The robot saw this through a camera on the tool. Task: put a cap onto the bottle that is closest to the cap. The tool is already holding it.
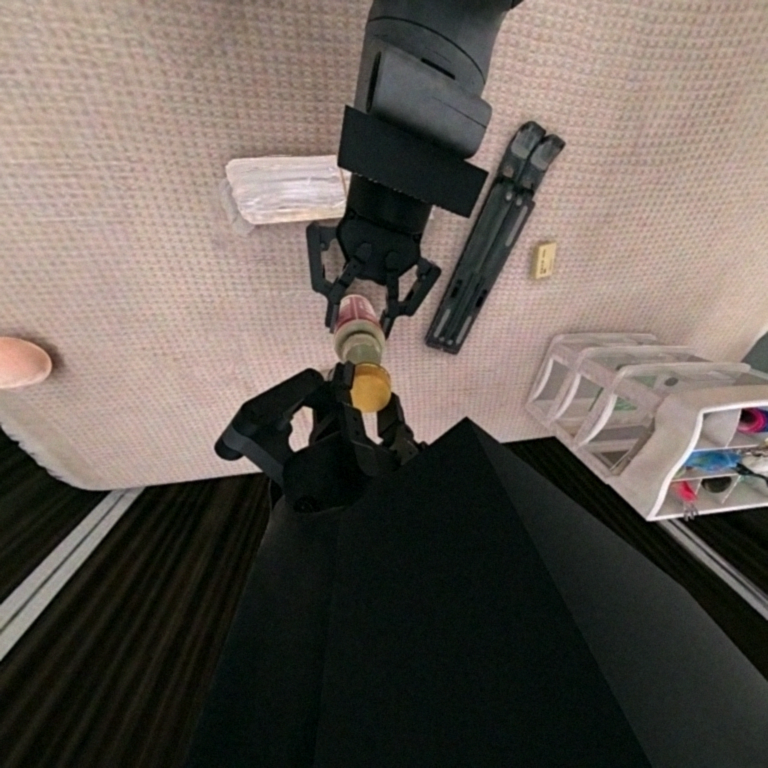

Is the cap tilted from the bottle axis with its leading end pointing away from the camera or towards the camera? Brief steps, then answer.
If it were straight, the cap would be seen about 31° from end-on
It's seen about 36° from end-on
Its tail end leans 36 - 31 = 5° away from the camera, so its leading end points towards the camera
Final answer: towards

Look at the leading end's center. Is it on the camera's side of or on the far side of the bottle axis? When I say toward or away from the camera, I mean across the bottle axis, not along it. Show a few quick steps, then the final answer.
Leading end at (367, 382), bottle at (362, 360)
Gap along the axis ≈ 19.6 mm
Pushed straight on, it lands at (366, 371)
Its miss has a component of 11.1 px away from the camera
Scale that way ≈ 0.99 px/mm
Offset = 11.1 / 0.99 = 11.2 mm
Final answer: far side

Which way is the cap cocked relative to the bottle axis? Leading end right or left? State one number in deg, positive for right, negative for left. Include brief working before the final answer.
Leading end at (367, 382)
10 mm back along its center line: (366, 389)
If it were straight, that would be at (368, 388)
The difference has a component of 2.1 px left
At about 1.24 px/mm, that's 2.1 / 1.24 = 1.7 mm
Its tail end leans asin(1.7 / 10) = 10° that way, so its leading end points right
Final answer: 10

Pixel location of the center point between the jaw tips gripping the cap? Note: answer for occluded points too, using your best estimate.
(366, 389)

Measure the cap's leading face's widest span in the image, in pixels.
47

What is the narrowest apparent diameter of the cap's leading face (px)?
38

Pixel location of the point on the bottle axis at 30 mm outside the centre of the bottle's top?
(364, 377)

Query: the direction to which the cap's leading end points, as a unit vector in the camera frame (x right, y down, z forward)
[0.03, -0.59, 0.80]
